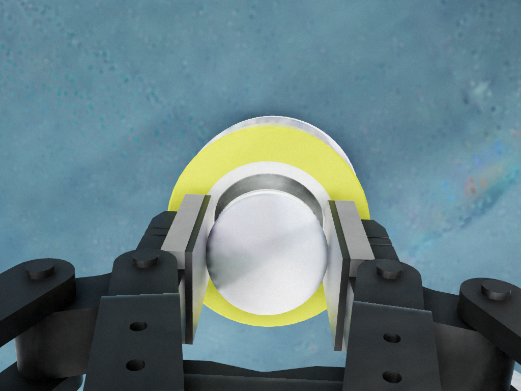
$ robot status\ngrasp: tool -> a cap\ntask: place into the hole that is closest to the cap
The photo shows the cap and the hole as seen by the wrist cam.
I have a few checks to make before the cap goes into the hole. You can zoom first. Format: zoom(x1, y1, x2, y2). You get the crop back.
zoom(170, 140, 420, 390)
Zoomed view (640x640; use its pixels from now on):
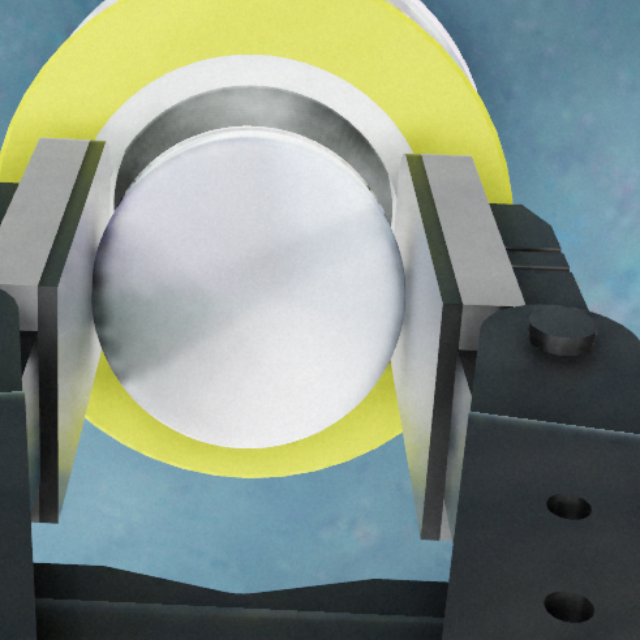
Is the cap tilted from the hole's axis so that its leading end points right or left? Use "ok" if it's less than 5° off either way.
ok
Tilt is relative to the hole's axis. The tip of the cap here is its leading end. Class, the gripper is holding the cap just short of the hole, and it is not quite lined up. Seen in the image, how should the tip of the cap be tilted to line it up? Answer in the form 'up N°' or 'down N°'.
up 4°
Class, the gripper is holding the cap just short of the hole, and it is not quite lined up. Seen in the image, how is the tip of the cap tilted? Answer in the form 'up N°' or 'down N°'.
down 4°
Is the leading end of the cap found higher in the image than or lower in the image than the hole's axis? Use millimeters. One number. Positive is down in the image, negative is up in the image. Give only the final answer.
3.2
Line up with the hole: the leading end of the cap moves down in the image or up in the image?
Up
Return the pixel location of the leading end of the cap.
(250, 263)
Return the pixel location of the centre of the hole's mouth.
(250, 229)
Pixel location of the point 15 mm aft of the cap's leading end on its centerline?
(248, 288)
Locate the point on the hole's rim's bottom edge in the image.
(250, 373)
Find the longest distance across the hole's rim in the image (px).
298 px
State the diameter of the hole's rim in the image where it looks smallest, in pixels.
283 px
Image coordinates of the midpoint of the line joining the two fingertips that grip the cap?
(250, 260)
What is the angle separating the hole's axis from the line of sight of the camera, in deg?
12°
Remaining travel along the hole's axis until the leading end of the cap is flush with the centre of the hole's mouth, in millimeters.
Unclear when looking along the axis: probably 0 to 9 mm. A side view would help.
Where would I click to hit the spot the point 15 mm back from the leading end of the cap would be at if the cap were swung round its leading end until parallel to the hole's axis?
(246, 298)
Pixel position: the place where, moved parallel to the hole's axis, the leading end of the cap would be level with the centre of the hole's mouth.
(250, 258)
